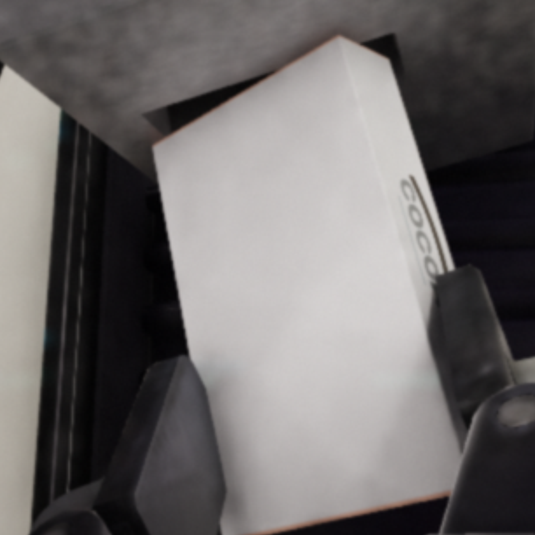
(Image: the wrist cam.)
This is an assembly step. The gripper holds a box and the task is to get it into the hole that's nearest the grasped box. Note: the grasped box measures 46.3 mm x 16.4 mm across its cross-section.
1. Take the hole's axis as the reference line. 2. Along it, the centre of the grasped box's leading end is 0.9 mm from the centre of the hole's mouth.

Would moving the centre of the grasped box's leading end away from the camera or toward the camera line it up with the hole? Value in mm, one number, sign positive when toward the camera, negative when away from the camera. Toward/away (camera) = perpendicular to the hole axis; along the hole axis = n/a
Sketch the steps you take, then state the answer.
Leading end at (265, 103), hole at (276, 93)
Gap along the axis ≈ 0.9 mm
Pushed straight in, it lands at (264, 98)
Its miss has a component of 2.7 px away from the camera
Scale that way ≈ 2.23 px/mm
Offset = 2.7 / 2.23 = 1.2 mm
=> 1.2
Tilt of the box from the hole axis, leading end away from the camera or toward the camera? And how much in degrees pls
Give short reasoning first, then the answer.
If it were straight, the box would be seen about 66° from end-on
It's seen about 65° from end-on
Its tail end leans 66 - 65 = 1° toward the camera, so its leading end points away from the camera
=> Away, 1°
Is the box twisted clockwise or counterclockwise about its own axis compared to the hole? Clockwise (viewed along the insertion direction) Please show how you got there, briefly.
Across its leading end, its midline runs from (179, 152) to (365, 46)
Matched to the hole, that would run from (152, 138) to (384, 65)
So it's rolled about 25° counterclockwise
=> Counterclockwise
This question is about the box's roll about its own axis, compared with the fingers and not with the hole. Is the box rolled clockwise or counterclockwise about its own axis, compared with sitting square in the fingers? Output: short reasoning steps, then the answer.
Across its leading end, its midline runs from (179, 152) to (365, 46)
Square in the fingers, that would run from (156, 142) to (382, 61)
So it's rolled about 20° counterclockwise
=> Counterclockwise
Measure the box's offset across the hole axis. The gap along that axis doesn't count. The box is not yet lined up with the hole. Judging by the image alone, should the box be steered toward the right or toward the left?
Toward the right
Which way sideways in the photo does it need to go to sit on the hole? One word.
right
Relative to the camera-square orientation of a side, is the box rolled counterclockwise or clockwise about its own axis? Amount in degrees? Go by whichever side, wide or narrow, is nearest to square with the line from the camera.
Counterclockwise, 34°
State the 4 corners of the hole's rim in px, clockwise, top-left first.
(140, 114), (395, 32), (405, 73), (173, 145)
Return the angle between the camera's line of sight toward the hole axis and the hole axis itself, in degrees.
65°
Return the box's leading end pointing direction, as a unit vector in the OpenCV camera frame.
[-0.20, -0.89, 0.40]
